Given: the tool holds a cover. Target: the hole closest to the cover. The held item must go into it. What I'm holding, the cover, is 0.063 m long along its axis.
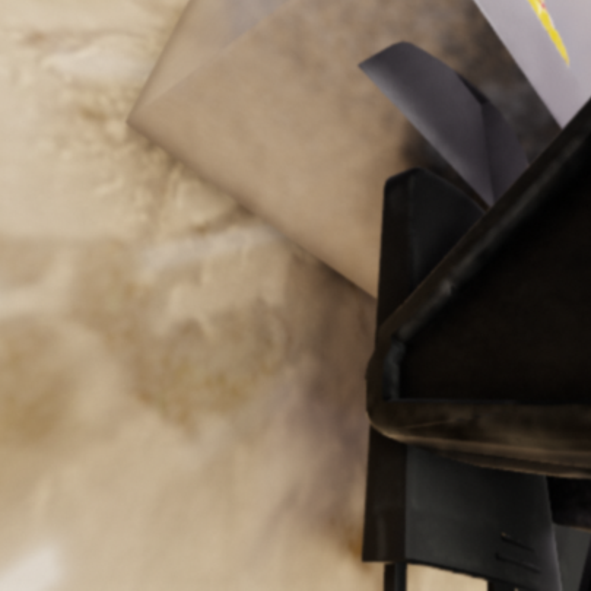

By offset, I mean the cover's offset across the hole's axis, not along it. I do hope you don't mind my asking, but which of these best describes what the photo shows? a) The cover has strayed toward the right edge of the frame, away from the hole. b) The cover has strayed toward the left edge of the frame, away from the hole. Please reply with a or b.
b
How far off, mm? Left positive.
2.2 mm
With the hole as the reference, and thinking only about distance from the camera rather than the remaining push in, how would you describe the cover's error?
Further from the camera than the target
